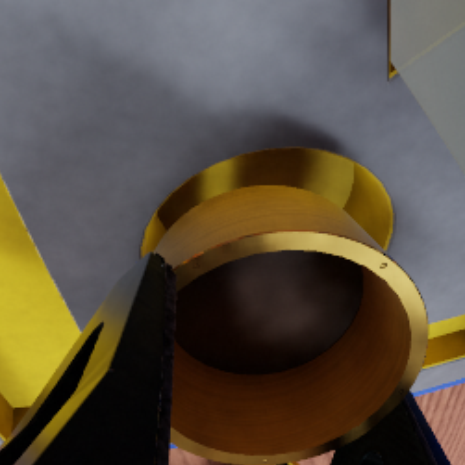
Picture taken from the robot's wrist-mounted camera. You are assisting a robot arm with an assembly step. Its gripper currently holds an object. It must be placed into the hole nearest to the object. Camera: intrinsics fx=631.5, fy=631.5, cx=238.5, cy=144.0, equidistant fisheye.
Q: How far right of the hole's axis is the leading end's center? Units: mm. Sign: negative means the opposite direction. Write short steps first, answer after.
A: Leading end at (261, 288), hole at (270, 251)
Gap along the axis ≈ 10.1 mm
Pushed straight in, it lands at (253, 254)
Its miss has a component of 17.1 px left
Scale that way ≈ 4.37 px/mm
Offset = 17.1 / 4.37 = 3.9 mm
=> -3.9
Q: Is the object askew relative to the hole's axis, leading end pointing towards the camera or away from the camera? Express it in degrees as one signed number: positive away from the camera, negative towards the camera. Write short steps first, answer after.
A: If it were straight, the object would be seen about 52° from end-on
It's seen about 35° from end-on
Its rear end leans 52 - 35 = 17° towards the camera, so its leading end points away from the camera
=> 17
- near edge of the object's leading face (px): (236, 187)
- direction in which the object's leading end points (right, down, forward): [-0.09, -0.36, 0.93]
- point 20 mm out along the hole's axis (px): (288, 320)
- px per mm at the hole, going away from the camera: 2.9
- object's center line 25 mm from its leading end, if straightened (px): (283, 385)
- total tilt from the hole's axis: 16 degrees
